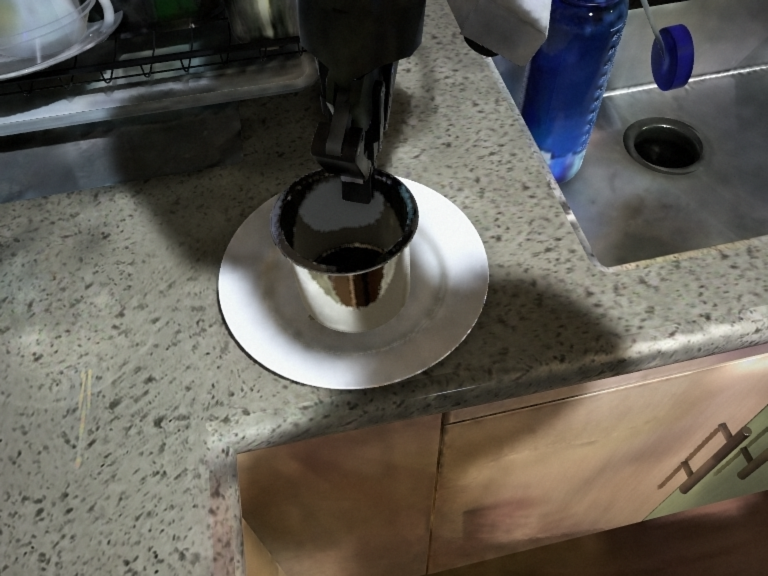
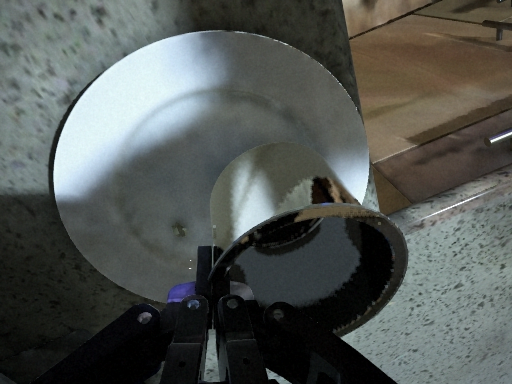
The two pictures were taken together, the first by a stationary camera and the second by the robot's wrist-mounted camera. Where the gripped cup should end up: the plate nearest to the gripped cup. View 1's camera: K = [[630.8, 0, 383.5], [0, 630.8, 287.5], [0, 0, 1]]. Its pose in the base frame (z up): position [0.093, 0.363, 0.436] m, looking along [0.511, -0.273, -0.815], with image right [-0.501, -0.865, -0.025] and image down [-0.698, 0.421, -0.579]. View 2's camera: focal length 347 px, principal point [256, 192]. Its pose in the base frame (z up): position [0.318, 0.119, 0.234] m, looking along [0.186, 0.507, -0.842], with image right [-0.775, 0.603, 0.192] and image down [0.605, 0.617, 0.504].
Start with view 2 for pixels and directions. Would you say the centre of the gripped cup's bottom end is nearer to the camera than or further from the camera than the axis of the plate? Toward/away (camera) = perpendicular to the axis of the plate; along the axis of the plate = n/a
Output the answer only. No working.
nearer

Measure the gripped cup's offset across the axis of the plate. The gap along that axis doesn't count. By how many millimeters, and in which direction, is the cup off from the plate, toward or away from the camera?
2 mm toward the camera

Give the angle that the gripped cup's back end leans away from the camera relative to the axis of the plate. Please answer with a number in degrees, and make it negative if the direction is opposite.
2

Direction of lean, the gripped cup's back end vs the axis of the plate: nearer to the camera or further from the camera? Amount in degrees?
2° further
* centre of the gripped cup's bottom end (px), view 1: [355, 287]
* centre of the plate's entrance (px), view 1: [350, 266]
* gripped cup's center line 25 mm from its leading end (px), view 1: [352, 267]
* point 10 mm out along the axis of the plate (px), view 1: [349, 259]
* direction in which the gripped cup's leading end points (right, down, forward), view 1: [0.05, 0.58, 0.81]
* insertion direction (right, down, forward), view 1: [0.02, 0.58, 0.81]
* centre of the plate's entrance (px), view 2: [224, 202]
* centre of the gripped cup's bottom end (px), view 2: [272, 197]
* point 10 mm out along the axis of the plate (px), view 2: [225, 209]
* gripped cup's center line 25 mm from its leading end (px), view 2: [282, 219]
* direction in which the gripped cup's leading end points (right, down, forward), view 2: [-0.19, -0.53, 0.83]
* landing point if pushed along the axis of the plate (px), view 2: [267, 185]
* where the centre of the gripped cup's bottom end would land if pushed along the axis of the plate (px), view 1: [356, 299]

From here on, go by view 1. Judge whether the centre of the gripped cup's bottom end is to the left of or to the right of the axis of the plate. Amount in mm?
2 mm right

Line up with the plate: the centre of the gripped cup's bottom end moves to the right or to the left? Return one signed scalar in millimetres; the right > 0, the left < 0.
-2

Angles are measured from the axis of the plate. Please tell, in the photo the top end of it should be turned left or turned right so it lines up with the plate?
right
